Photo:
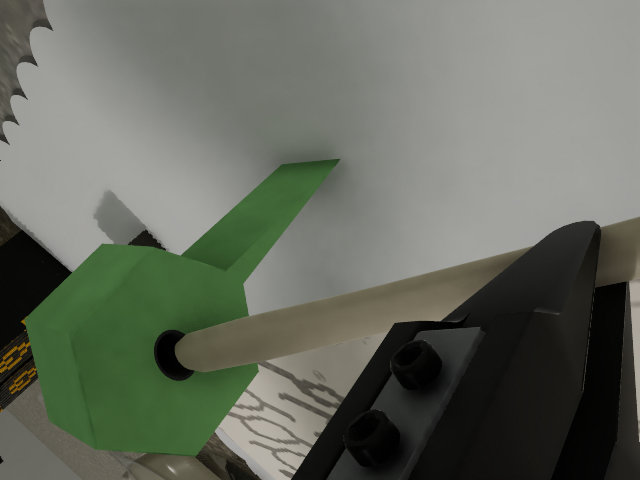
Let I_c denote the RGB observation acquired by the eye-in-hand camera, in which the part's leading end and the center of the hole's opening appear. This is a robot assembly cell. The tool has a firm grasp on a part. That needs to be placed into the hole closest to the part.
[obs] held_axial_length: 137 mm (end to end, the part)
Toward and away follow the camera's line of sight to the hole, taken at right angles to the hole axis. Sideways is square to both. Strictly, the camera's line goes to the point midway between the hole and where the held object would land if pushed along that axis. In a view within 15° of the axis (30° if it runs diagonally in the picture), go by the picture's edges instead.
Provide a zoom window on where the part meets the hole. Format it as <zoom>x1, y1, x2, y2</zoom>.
<zoom>130, 300, 300, 470</zoom>
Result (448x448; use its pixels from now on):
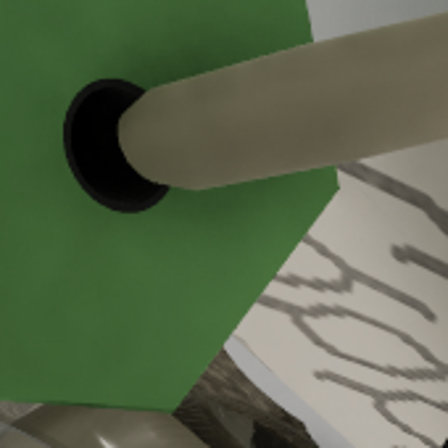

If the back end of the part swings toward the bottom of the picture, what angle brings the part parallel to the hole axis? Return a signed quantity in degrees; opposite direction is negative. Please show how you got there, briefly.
Leading end at [143, 147]
30 mm back along its center line: [345, 98]
If it were straight, that would be at [329, 201]
The difference has a component of 104.1 px toward the top of the picture
At about 11.7 px/mm, that's 104.1 / 11.7 = 8.9 mm
Its back end leans asin(8.9 / 30) = 17° that way, so its leading end points toward the bottom of the picture
Answer: 17

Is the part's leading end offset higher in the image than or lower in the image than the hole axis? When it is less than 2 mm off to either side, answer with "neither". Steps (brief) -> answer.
Leading end at [143, 147], hole at [121, 146]
Gap along the axis ≈ 3.9 mm
Pushed straight in, it lands at [123, 141]
Its miss has a component of 5.1 px toward the top of the picture
Scale that way ≈ 10.18 px/mm
Offset = 5.1 / 10.18 = 0.5 mm
Answer: neither
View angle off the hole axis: 33°
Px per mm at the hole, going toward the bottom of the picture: 10.2
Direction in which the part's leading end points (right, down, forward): [-0.73, 0.26, 0.63]
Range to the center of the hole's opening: 17.5 cm
